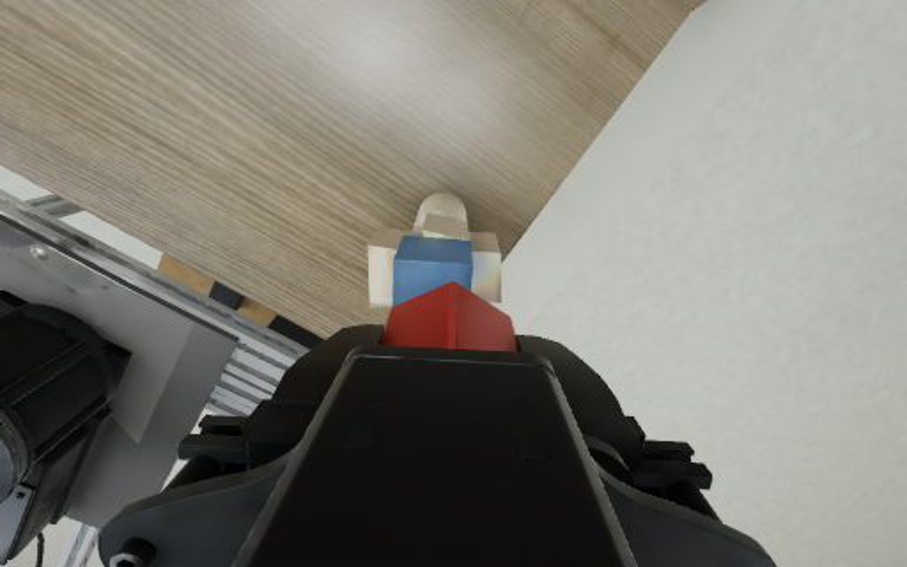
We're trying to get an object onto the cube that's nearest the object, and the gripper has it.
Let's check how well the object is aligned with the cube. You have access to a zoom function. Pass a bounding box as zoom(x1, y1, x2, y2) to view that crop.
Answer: zoom(330, 220, 550, 440)
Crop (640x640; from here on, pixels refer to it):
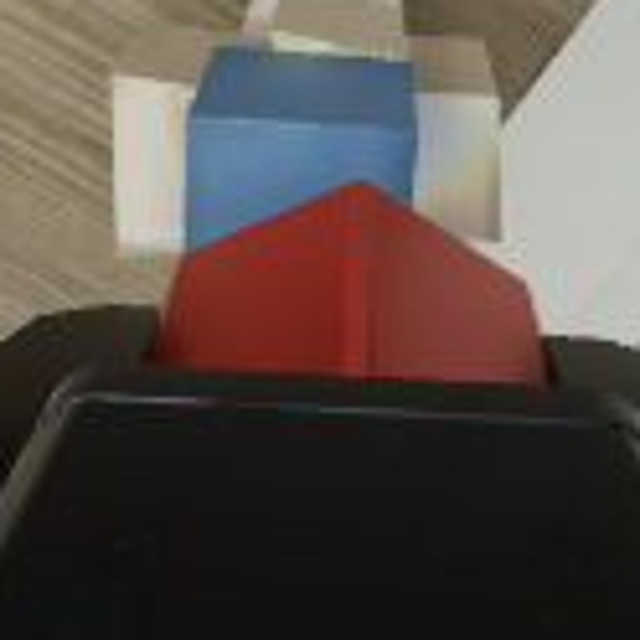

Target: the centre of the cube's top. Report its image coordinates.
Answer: (295, 230)

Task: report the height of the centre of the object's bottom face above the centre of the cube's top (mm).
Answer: 24.5

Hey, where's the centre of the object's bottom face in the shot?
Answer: (346, 357)

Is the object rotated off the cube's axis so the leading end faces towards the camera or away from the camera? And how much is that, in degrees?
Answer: 1 degree away

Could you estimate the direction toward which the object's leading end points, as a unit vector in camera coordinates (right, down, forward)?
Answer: [0.01, -0.39, 0.92]

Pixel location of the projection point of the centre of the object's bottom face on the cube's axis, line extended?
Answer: (282, 325)

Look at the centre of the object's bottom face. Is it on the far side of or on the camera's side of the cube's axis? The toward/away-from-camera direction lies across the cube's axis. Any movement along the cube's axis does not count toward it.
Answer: Far side

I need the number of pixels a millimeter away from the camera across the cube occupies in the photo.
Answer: 6.8
